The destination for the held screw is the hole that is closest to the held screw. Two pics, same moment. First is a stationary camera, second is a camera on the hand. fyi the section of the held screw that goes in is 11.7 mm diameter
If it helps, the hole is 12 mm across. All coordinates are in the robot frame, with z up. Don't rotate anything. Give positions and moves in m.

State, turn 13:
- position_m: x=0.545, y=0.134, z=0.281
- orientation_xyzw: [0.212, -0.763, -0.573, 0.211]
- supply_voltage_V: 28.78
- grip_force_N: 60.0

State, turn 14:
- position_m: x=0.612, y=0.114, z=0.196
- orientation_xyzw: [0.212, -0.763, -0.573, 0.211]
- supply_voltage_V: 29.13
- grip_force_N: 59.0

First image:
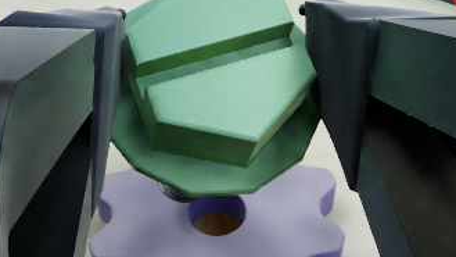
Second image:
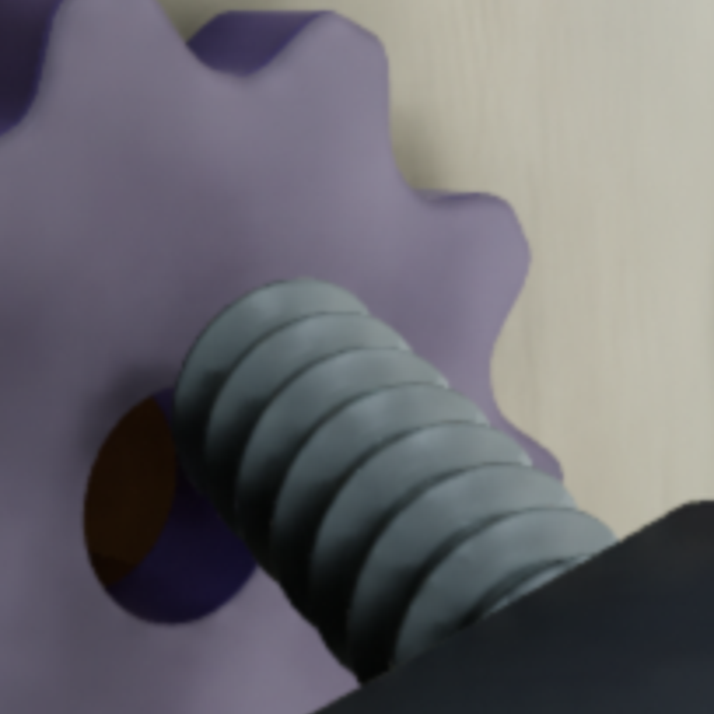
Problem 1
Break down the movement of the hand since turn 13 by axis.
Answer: x=0.067, y=-0.020, z=-0.085
